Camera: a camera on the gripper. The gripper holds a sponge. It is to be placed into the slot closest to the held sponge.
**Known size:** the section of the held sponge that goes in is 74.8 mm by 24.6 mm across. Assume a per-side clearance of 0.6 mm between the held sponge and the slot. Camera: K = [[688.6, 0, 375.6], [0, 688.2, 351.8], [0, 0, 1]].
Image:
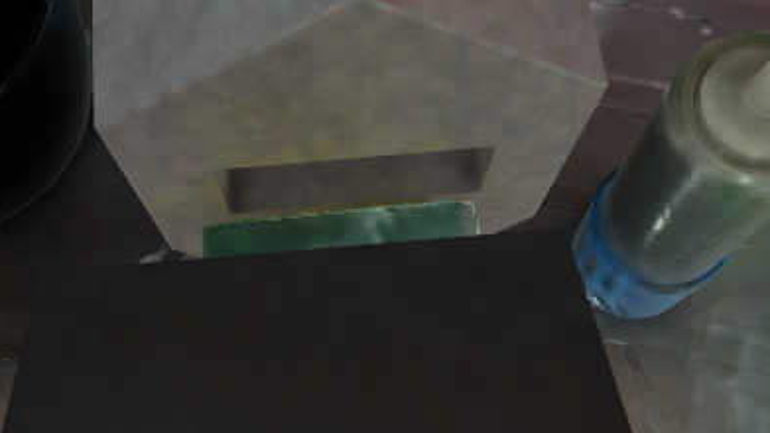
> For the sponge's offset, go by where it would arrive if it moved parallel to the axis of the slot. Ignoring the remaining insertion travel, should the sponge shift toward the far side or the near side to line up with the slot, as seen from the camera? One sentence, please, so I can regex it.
It should shift toward the near side.
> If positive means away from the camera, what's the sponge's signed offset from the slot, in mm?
+2 mm
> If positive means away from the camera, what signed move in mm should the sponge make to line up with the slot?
-2 mm
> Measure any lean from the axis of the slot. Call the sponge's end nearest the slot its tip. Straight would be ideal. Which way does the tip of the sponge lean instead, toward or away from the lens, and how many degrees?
Toward the lens, 14°
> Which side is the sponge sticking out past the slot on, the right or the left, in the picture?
left
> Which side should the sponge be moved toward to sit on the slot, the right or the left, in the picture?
right
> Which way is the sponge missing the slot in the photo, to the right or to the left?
It's missing it to the left.
